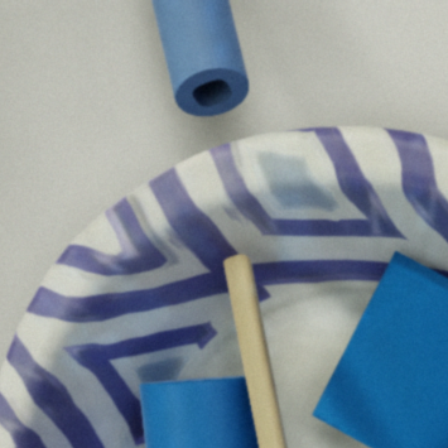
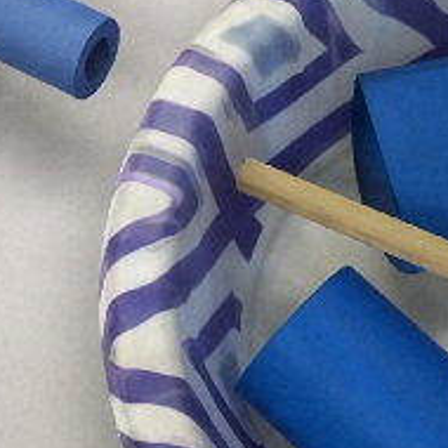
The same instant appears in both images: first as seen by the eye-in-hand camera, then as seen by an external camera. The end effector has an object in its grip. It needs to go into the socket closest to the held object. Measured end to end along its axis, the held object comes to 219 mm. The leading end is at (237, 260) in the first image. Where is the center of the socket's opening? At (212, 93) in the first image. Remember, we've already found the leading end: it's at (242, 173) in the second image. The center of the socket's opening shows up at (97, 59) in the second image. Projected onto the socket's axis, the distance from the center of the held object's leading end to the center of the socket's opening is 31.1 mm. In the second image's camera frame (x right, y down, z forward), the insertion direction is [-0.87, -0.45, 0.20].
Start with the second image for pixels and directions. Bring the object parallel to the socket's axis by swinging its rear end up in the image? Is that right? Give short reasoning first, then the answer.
Leading end at (242, 173)
30 mm back along its center line: (400, 239)
If it were straight, that would be at (400, 249)
The difference has a component of 8.8 px up in the image
At about 6.14 px/mm, that's 8.8 / 6.14 = 1.4 mm
Its rear end leans asin(1.4 / 30) = 3° that way, so its leading end points down in the image
Answer: No
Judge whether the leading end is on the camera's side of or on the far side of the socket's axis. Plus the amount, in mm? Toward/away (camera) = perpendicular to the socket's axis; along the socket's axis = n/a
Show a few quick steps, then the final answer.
The second image: leading end at (242, 173), socket at (97, 59)
The first image: leading end at (237, 260), socket at (212, 93)
Let g be the gap along the axis, d the offset away from the second image's camera, and s the offset downward in the second image
s ≈ 6.8 mm
In the second image it looks 29.8 mm out along the axis: 0.92 g + 0.39 d - 0.01 s = 29.8
In the first image it looks -3.0 mm across the axis (right is positive): 0.66 d - 0.75 s = -3.0
Solving: g = 31.1 mm, d = 3.2 mm
Answer: 3.2 mm to the far side
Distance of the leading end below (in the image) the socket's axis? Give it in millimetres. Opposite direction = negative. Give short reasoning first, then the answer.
Leading end at (242, 173), socket at (97, 59)
Gap along the axis ≈ 31.1 mm
Pushed straight in, it lands at (87, 98)
Its miss has a component of 39.7 px down in the image
Scale that way ≈ 5.85 px/mm
Offset = 39.7 / 5.85 = 6.8 mm
Answer: 6.8
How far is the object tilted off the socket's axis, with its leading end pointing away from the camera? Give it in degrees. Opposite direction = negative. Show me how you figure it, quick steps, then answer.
If it were straight, the object would be seen about 74° from end-on
It's seen about 68° from end-on
Its rear end leans 74 - 68 = 6° towards the camera, so its leading end points away from the camera
Answer: 6
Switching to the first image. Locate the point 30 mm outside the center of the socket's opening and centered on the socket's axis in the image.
(247, 238)
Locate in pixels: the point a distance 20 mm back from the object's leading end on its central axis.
(254, 352)
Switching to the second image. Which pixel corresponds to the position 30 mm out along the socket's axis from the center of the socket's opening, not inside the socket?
(249, 131)
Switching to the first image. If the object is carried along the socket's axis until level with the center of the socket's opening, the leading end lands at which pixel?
(203, 116)
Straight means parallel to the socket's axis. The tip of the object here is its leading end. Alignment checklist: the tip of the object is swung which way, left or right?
right
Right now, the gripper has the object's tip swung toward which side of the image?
Right
